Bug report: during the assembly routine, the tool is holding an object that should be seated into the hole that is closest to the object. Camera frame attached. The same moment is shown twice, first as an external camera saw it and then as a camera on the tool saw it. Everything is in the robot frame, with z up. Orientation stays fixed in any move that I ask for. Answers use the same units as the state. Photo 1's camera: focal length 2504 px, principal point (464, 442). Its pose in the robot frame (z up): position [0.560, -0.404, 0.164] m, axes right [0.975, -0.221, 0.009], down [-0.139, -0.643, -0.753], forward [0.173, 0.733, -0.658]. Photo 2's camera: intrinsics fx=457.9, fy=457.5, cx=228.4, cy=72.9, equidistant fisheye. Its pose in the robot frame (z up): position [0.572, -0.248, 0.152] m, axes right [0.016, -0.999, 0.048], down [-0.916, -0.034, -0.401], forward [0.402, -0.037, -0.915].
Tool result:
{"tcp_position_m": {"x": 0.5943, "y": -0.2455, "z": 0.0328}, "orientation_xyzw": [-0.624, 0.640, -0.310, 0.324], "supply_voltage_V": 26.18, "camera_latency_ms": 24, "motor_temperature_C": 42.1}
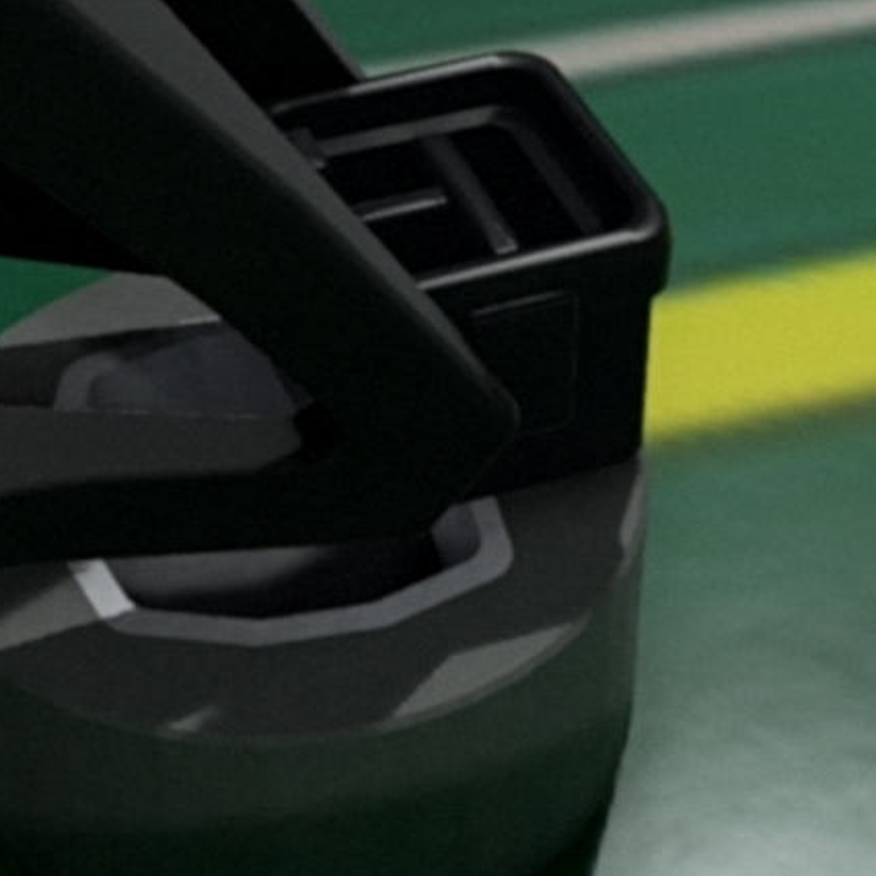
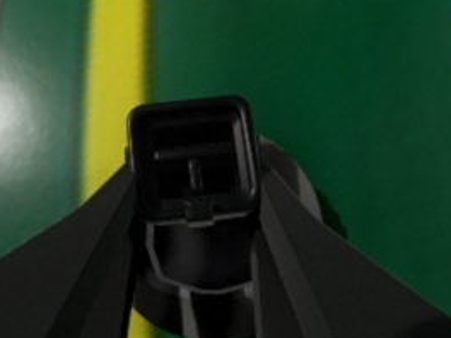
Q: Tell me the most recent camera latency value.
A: 24 ms

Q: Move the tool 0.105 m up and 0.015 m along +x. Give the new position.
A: {"x": 0.6093, "y": -0.2455, "z": 0.1378}

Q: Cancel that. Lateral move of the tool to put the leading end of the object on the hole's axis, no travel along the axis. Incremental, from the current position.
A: {"x": -0.0154, "y": -0.0048, "z": 0.0000}
